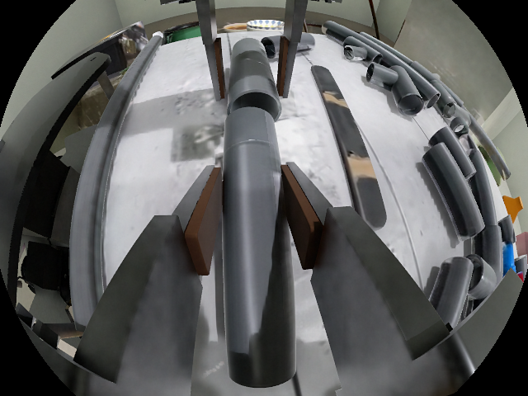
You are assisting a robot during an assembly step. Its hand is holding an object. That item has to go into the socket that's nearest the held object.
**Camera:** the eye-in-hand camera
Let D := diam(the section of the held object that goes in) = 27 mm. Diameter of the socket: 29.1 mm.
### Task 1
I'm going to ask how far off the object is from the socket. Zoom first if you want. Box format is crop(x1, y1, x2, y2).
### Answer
crop(140, 40, 460, 360)
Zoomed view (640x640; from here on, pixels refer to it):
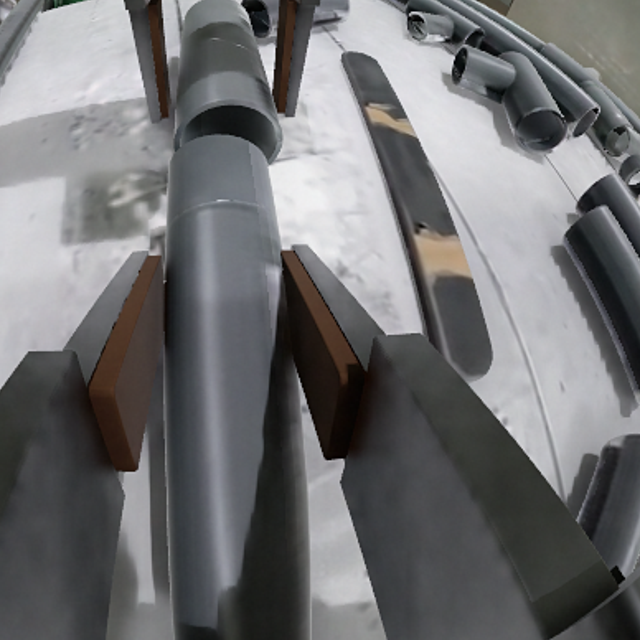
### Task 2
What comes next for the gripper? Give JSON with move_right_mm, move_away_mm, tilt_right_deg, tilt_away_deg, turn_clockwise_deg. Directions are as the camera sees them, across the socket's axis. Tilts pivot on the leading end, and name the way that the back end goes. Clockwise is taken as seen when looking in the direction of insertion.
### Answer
{"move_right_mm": 3.6, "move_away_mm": 3.2, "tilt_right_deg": 2, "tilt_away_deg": -1, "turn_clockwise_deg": 0}
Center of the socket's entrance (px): (228, 143)
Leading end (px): (218, 171)
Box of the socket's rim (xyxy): [180, 103, 276, 175]
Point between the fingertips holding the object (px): (221, 282)
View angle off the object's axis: 45.7°
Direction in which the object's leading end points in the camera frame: [-0.06, -0.92, 0.38]
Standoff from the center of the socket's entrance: 15.5 mm
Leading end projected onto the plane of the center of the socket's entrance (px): (215, 136)
